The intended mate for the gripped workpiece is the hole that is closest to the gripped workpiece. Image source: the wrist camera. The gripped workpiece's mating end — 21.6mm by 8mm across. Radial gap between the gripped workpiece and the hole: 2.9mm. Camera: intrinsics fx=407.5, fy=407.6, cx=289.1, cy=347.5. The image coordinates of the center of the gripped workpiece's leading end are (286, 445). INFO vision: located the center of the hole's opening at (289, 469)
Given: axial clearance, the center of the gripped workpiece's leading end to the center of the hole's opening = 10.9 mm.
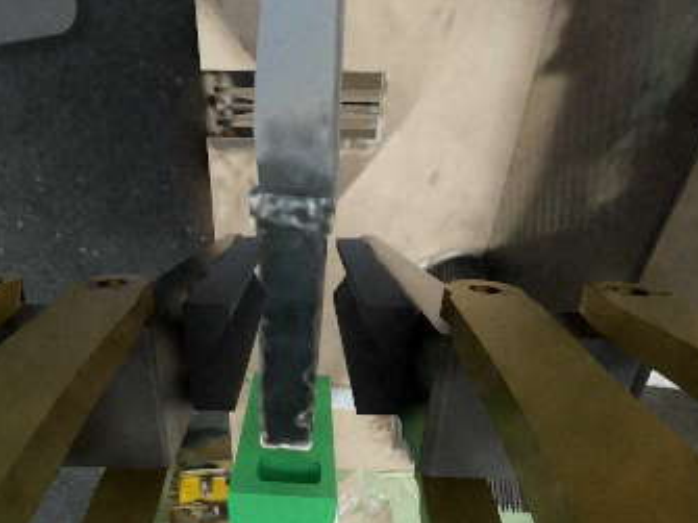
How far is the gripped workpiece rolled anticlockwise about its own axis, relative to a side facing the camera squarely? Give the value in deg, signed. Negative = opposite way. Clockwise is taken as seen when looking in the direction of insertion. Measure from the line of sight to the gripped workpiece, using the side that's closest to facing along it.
-4.1
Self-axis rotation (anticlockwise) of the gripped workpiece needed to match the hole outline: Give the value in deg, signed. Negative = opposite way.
1.8
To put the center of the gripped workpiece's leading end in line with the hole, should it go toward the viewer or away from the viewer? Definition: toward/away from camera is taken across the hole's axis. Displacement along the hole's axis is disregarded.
toward
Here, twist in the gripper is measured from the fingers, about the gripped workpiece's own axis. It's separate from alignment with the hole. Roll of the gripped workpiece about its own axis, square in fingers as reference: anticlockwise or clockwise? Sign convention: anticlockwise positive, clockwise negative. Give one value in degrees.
-2.8
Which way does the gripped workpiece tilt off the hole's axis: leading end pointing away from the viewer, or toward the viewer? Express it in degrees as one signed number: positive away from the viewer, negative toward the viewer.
1.5
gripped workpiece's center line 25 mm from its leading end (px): (287, 398)
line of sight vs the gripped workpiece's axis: 44.3 degrees
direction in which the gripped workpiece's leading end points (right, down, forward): [-0.02, 0.85, 0.53]
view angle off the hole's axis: 42.6 degrees
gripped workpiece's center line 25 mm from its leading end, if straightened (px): (288, 397)
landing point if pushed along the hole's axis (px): (285, 463)
